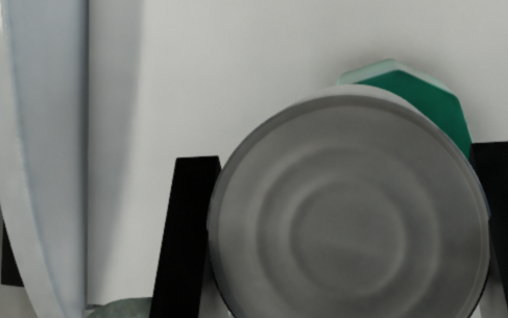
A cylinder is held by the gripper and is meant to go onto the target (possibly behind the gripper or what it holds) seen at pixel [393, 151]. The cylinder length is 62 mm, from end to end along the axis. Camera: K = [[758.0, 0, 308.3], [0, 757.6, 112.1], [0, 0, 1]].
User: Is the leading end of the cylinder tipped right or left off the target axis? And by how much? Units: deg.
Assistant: right, 1°
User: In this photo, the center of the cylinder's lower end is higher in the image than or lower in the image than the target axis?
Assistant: lower
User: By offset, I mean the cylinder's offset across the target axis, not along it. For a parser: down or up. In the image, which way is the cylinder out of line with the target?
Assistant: down
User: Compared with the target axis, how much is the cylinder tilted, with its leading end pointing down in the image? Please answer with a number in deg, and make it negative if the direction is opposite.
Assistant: +4
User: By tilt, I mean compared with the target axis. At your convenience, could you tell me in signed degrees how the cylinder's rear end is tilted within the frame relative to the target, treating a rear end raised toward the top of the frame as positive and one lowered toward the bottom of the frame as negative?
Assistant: +4°
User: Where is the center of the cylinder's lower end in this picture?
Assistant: (352, 176)
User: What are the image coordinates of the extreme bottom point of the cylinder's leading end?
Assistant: (351, 268)
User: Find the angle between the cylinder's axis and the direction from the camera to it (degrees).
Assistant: 9°
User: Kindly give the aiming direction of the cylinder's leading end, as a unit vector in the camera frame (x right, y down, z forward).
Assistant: [0.07, -0.07, 1.00]
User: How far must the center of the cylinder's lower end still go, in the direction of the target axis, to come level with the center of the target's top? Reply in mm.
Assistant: Unclear from nearly end-on: probably 6 to 27 mm. A side view would settle it.
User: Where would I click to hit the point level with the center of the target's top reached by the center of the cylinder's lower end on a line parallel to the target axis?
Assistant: (352, 163)
